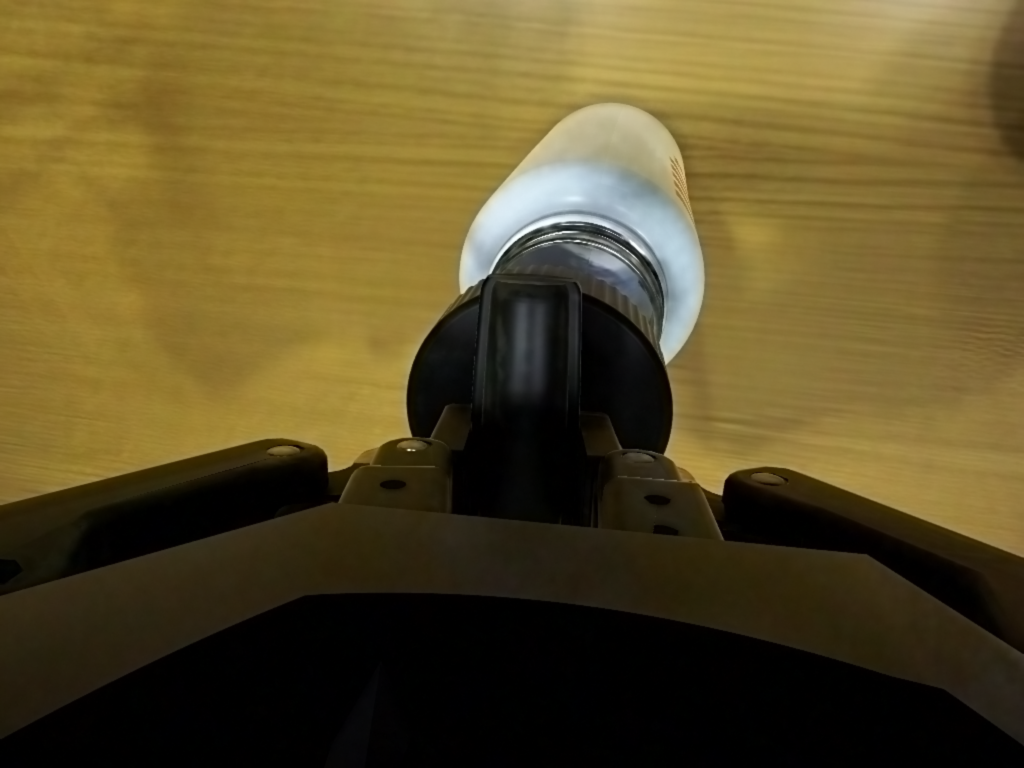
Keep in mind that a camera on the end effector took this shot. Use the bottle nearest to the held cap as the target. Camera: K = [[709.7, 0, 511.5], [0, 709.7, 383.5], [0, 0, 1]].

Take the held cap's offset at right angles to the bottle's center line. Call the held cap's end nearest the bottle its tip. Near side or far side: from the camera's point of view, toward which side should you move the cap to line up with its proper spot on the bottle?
Near side

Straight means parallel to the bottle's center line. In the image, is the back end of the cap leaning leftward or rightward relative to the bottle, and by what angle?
Rightward, 2°

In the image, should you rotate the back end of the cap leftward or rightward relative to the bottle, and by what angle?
Leftward, 2°

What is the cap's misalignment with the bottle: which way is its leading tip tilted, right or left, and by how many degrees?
Left, 2 degrees

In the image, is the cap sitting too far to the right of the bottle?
No

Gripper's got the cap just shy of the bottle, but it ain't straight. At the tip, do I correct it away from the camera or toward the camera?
Toward
